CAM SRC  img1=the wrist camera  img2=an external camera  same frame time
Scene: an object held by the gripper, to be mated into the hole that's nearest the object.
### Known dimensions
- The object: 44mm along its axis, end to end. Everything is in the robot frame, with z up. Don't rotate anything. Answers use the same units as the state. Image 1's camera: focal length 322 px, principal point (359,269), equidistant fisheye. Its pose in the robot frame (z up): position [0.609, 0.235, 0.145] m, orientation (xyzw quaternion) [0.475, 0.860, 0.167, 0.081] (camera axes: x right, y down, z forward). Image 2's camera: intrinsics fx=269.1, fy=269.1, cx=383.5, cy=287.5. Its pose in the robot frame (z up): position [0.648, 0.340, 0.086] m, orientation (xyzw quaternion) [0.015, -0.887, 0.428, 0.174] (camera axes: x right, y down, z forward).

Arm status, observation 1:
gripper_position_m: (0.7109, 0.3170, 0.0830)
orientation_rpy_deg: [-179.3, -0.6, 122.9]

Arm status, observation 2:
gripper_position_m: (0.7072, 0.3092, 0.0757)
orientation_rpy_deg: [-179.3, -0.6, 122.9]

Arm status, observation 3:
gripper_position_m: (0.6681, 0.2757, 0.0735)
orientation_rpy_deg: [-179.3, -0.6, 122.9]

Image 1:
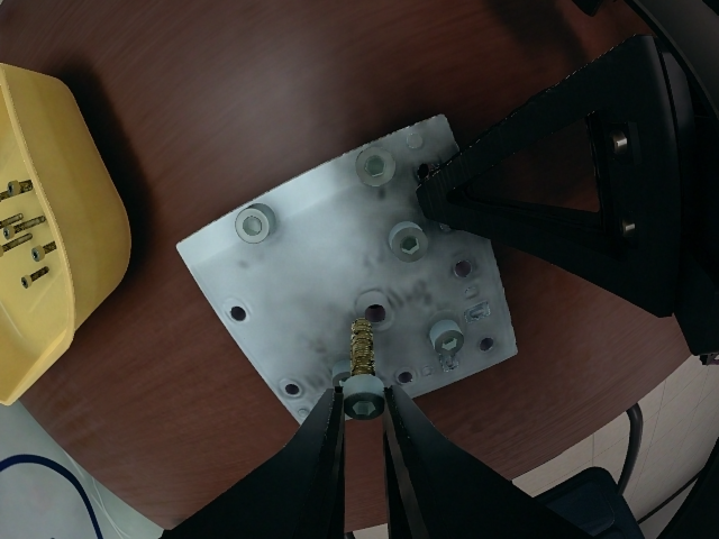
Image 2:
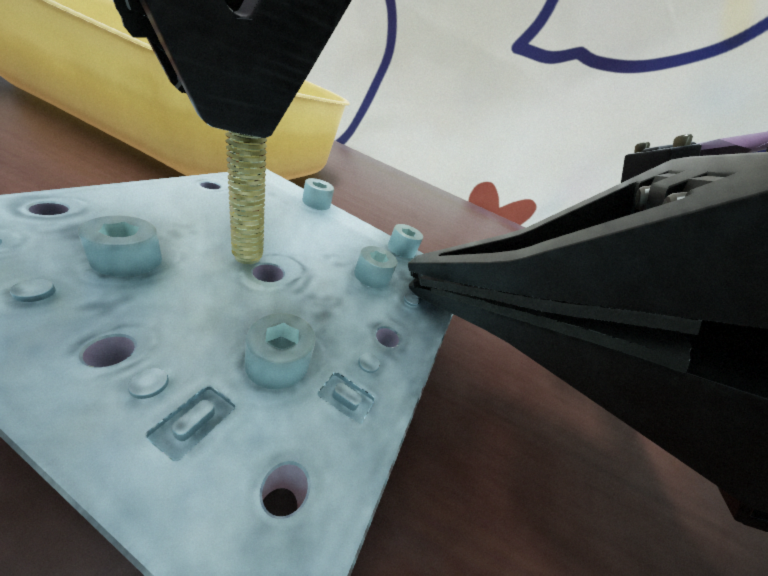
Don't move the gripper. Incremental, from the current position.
(0.0000, 0.0000, 0.0000)
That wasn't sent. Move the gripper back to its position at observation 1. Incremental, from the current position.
(0.0428, 0.0413, 0.0095)
